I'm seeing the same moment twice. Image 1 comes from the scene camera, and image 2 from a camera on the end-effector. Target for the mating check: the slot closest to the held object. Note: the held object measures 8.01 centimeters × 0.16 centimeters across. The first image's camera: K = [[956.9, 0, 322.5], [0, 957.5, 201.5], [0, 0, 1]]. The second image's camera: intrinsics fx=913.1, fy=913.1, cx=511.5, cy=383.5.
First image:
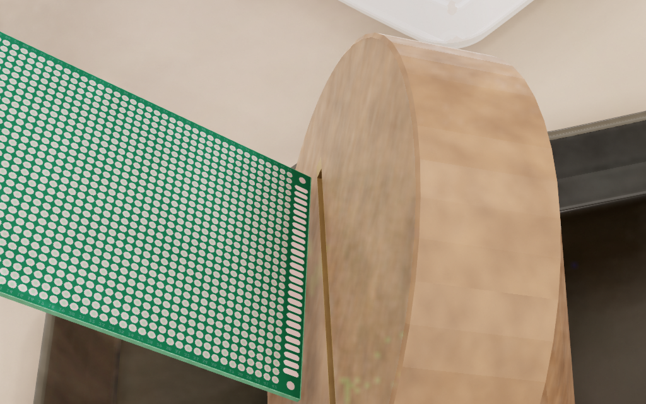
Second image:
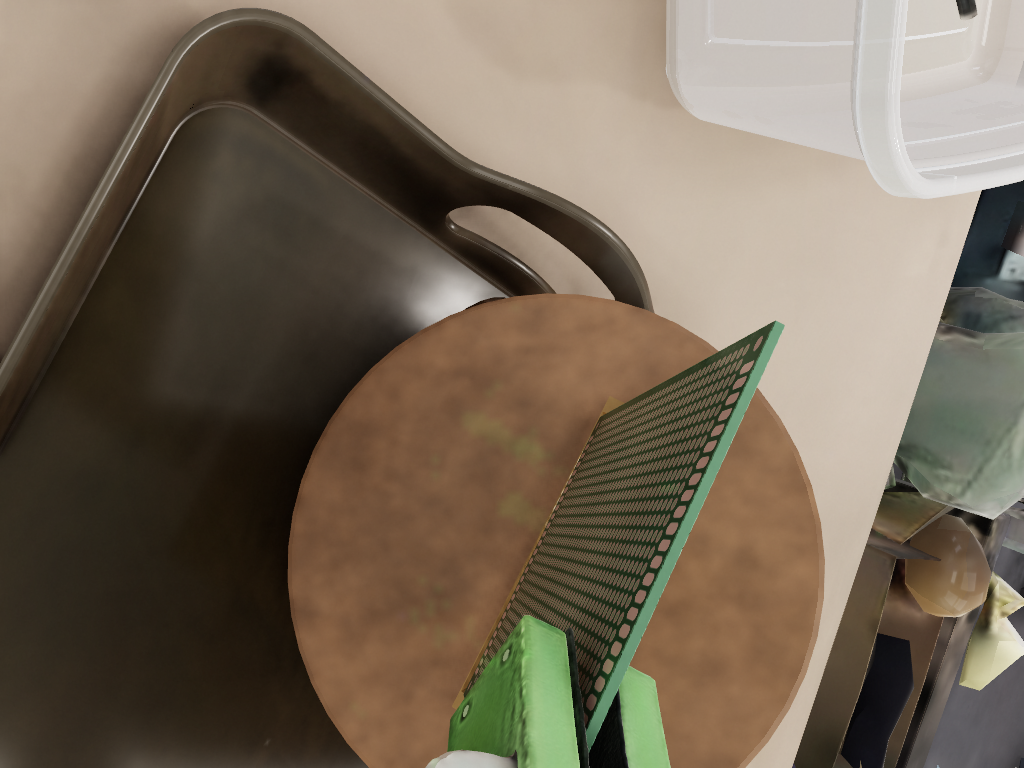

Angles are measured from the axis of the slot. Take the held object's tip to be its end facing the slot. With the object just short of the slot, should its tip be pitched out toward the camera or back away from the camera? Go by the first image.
Out toward the camera
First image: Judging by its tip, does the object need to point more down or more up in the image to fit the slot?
up
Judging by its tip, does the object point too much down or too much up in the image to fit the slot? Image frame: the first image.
down
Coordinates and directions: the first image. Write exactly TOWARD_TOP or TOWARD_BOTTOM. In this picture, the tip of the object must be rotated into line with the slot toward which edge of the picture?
TOWARD_TOP
